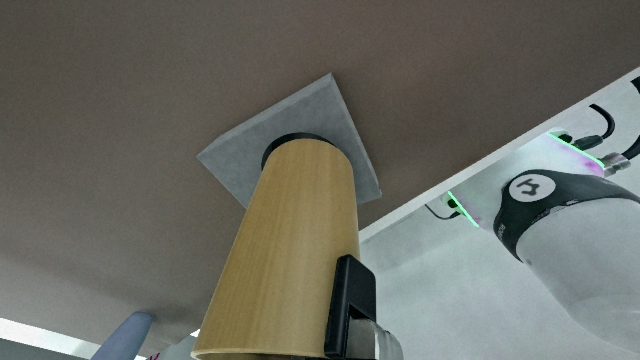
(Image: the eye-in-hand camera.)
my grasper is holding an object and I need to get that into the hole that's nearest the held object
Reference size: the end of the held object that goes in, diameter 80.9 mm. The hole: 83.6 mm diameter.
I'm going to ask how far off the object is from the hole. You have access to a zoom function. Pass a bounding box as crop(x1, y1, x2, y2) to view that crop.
crop(90, 10, 430, 350)
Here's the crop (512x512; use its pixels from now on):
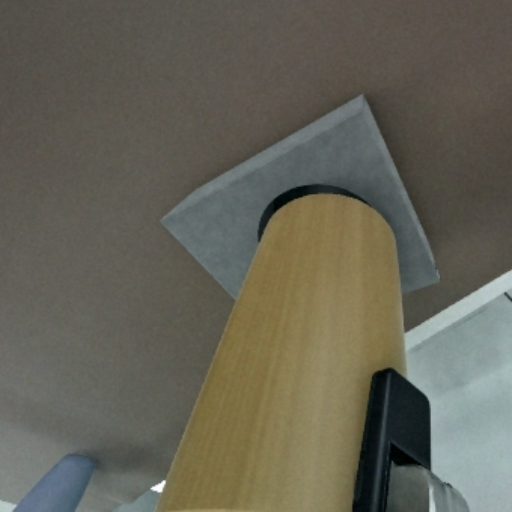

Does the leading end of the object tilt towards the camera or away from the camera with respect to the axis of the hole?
towards

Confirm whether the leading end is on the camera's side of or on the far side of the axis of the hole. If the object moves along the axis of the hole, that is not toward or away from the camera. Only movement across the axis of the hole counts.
camera's side

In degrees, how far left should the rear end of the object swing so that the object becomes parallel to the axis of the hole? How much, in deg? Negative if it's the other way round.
2

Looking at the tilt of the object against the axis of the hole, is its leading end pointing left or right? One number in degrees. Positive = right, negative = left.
-2

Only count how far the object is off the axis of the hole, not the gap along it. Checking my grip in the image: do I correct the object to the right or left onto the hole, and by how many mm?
Left, 5 mm

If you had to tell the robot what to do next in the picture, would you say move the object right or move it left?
I'd say move it left.

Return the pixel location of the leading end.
(330, 248)

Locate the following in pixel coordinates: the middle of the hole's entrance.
(322, 246)

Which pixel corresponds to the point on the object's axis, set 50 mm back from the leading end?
(321, 314)

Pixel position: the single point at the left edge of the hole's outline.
(256, 233)

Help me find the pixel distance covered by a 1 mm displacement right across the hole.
1.6

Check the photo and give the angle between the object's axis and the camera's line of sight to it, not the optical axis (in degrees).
42°

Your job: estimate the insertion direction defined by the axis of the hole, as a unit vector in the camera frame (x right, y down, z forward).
[0.05, -0.57, 0.82]

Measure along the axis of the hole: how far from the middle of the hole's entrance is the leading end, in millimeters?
7 mm

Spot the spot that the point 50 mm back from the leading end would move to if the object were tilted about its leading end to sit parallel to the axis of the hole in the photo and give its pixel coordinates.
(319, 305)

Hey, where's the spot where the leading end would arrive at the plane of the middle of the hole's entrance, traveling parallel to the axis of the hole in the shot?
(331, 242)

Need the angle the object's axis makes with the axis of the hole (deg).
8°
